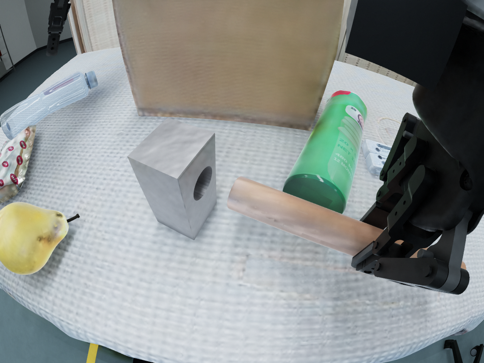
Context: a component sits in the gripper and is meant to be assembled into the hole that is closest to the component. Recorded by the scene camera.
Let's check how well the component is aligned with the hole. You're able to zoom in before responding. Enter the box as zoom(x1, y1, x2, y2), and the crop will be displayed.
zoom(180, 110, 360, 290)
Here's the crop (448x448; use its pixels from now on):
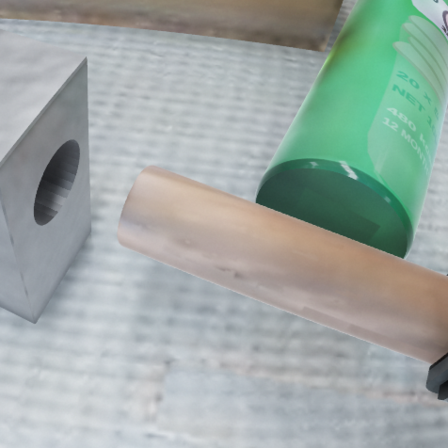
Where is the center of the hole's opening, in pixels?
(57, 182)
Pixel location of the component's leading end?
(134, 204)
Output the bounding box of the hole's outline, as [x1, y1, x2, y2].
[33, 139, 79, 225]
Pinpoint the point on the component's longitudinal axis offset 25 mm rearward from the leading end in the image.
(202, 230)
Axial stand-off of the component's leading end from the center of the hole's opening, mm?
24 mm
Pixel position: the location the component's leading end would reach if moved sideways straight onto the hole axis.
(123, 210)
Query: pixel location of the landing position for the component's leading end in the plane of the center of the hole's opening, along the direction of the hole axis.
(71, 178)
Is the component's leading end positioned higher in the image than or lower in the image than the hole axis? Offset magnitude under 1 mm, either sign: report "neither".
higher
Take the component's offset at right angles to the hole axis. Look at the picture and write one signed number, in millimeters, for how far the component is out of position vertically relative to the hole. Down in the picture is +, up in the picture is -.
-3 mm
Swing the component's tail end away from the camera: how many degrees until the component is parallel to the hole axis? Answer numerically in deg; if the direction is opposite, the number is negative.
1
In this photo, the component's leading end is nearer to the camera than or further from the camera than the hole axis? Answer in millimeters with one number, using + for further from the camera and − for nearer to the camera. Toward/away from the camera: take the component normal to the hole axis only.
11
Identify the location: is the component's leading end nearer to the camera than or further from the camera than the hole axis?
further
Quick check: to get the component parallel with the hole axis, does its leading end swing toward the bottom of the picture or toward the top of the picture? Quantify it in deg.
1° up
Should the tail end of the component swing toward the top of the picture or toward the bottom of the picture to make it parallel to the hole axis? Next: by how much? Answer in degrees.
1° down
